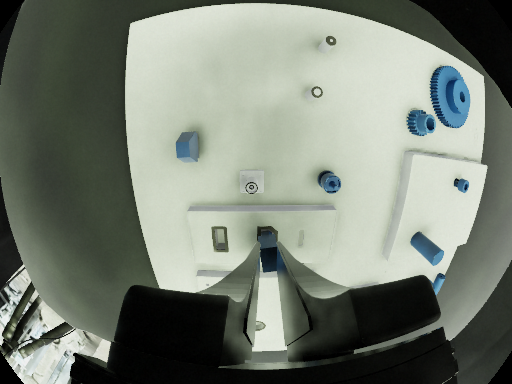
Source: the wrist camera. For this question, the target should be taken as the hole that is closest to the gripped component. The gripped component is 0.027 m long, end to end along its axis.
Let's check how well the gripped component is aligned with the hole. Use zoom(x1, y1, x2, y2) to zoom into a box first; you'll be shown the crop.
zoom(220, 190, 320, 290)
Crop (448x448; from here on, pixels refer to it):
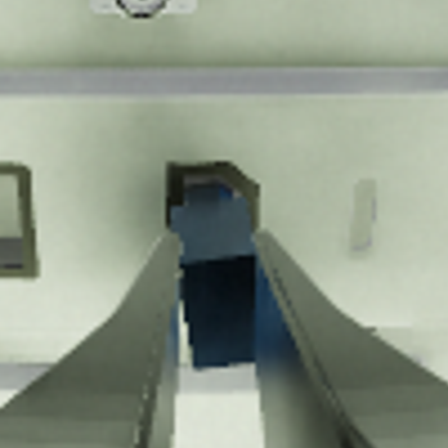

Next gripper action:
It's lined up and straight, so slide it straight in.

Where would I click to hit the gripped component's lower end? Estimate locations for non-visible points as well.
(213, 222)

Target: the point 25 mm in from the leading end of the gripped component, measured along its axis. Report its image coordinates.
(221, 308)

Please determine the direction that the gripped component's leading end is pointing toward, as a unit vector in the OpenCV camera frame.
[0.00, -0.32, 0.95]

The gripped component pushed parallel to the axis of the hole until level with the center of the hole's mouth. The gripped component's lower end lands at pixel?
(213, 220)
